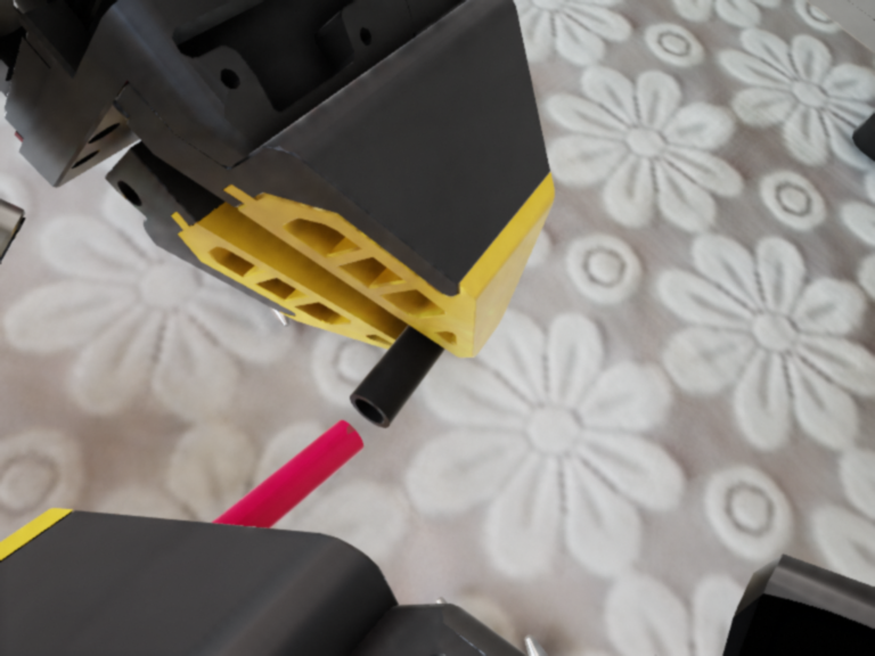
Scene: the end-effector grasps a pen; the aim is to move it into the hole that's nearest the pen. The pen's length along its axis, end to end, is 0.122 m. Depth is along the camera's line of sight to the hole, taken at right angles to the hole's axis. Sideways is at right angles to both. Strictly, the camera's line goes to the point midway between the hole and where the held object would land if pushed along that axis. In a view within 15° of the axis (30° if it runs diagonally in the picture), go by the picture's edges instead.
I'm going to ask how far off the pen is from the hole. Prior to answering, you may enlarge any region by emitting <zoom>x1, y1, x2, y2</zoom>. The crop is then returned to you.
<zoom>240, 370, 440, 570</zoom>
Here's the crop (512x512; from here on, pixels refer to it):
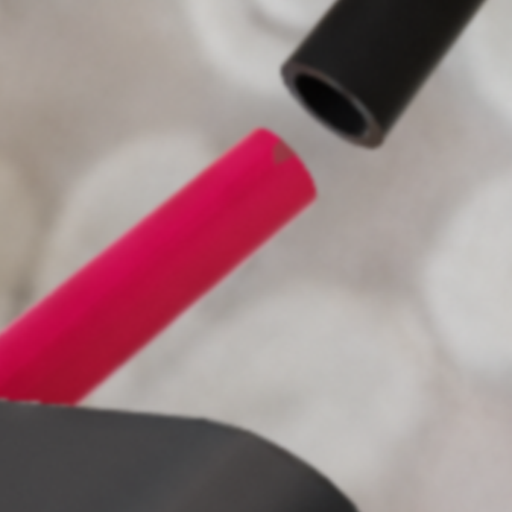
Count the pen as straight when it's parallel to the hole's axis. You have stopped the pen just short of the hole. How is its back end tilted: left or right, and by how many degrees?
Left, 12°
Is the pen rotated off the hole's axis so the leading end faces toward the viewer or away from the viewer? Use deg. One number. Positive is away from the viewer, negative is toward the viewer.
+4
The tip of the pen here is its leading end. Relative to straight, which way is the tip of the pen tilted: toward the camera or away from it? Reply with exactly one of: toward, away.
away
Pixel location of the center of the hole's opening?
(330, 105)
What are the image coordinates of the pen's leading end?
(283, 166)
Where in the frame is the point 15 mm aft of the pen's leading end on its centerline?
(131, 292)
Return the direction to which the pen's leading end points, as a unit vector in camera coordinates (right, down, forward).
[0.66, -0.50, 0.56]
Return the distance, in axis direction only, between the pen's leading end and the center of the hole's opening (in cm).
0.6
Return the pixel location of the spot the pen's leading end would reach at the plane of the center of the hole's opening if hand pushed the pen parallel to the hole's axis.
(330, 106)
